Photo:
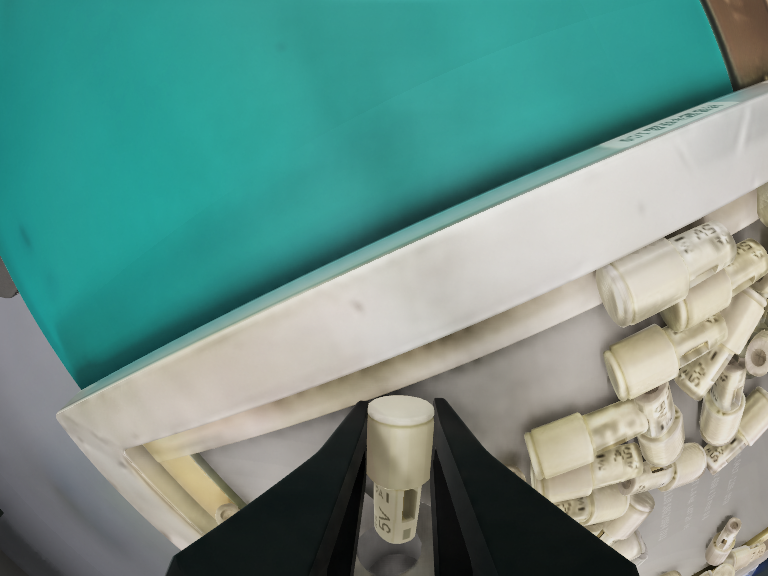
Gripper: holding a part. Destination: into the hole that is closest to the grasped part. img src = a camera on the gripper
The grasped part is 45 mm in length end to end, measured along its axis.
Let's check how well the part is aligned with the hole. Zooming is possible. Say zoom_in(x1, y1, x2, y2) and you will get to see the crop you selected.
zoom_in(250, 286, 540, 576)
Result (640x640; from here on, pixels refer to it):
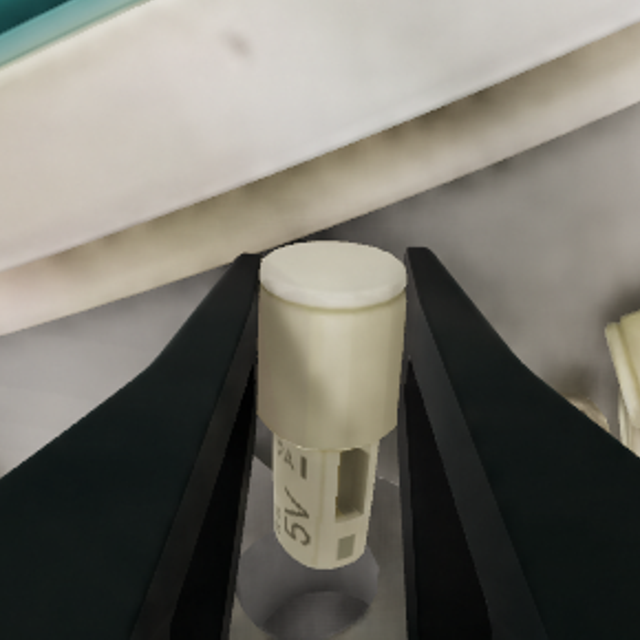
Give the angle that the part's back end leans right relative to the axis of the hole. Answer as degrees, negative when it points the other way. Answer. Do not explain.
12
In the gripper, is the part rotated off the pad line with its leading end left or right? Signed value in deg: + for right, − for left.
0
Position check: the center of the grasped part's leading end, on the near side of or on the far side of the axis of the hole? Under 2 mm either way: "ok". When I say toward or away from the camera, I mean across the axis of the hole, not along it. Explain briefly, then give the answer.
Leading end at (319, 540), hole at (303, 580)
Gap along the axis ≈ 8.2 mm
Pushed straight in, it lands at (325, 568)
Its miss has a component of 6.8 px to the far side
Scale that way ≈ 5.28 px/mm
Offset = 6.8 / 5.28 = 1.3 mm
Answer: ok
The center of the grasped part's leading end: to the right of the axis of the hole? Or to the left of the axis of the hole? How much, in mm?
3.7 mm right
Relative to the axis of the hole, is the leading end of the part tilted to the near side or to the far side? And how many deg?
15 deg to the near side
